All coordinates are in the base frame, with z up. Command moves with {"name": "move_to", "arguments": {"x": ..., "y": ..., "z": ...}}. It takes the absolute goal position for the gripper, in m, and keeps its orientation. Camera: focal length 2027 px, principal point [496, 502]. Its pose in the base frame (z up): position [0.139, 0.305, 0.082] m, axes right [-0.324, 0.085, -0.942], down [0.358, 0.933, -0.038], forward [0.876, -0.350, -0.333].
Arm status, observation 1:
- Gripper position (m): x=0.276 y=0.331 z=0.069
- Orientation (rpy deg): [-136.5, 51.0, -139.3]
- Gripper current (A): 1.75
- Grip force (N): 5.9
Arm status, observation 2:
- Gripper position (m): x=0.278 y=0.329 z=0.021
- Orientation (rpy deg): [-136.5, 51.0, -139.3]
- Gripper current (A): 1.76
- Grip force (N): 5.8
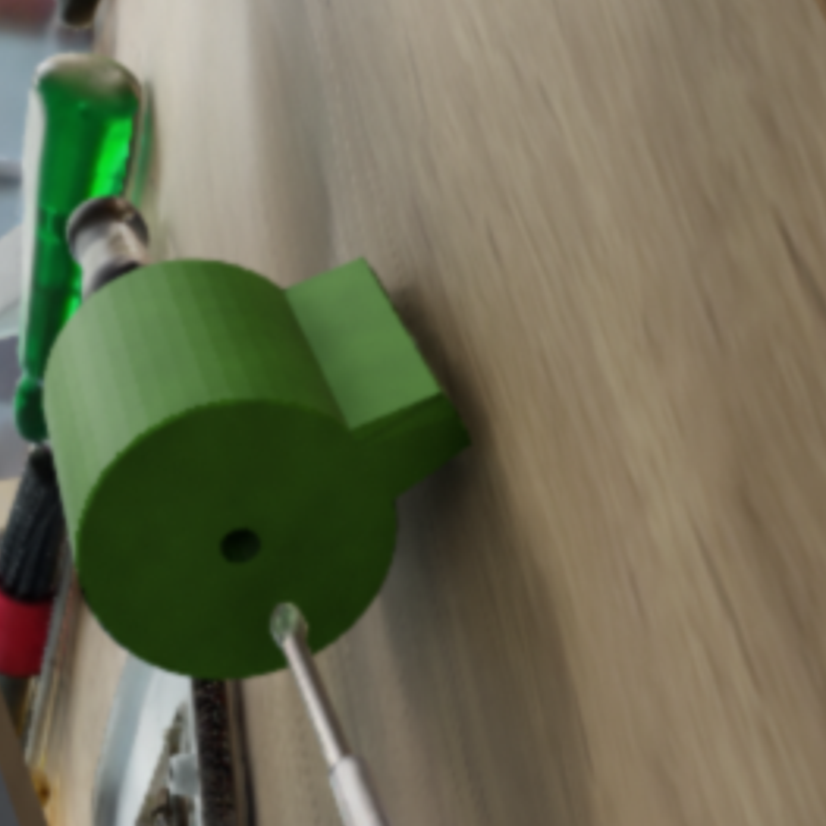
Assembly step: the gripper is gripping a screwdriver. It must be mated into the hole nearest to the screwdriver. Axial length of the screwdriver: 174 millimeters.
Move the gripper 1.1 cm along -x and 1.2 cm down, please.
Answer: {"name": "move_to", "arguments": {"x": 0.267, "y": 0.329, "z": 0.009}}
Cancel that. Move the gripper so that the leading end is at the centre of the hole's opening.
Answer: {"name": "move_to", "arguments": {"x": 0.284, "y": 0.318, "z": 0.025}}
